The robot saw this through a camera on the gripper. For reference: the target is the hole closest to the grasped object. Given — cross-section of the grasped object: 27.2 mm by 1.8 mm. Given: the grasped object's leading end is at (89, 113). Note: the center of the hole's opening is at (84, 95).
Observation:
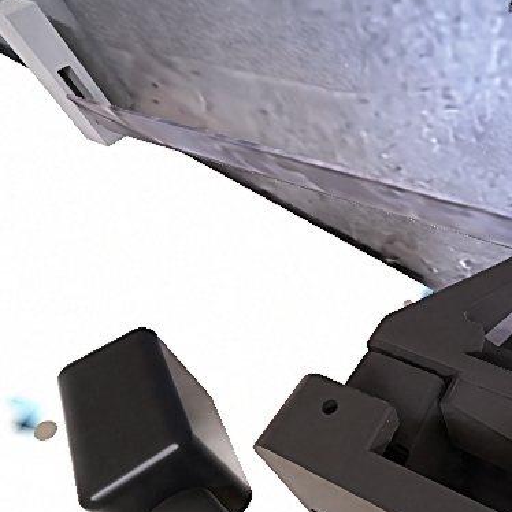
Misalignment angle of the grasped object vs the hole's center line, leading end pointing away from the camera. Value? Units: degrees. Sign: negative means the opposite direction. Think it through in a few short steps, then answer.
If it were straight, the grasped object would be seen about 22° from end-on
It's seen about 31° from end-on
Its rear end leans 31 - 22 = 9° further from the camera, so its leading end points nearer to the camera
Final answer: -9
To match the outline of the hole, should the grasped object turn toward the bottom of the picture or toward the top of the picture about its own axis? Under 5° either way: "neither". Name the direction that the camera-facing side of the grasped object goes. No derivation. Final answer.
Up
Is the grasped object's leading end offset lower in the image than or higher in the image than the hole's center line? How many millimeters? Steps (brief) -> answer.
Leading end at (89, 113), hole at (84, 95)
Gap along the axis ≈ 10.2 mm
Pushed straight in, it lands at (80, 110)
Its miss has a component of 15.0 px toward the bottom of the picture
Scale that way ≈ 1.92 px/mm
Offset = 15.0 / 1.92 = 7.8 mm
Final answer: Lower, 7.8 mm
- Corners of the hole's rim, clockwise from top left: (56, 71), (69, 64), (109, 118), (98, 125)
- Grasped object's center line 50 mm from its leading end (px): (154, 131)
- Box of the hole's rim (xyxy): [56, 64, 109, 125]
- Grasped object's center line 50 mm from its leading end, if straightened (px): (137, 129)
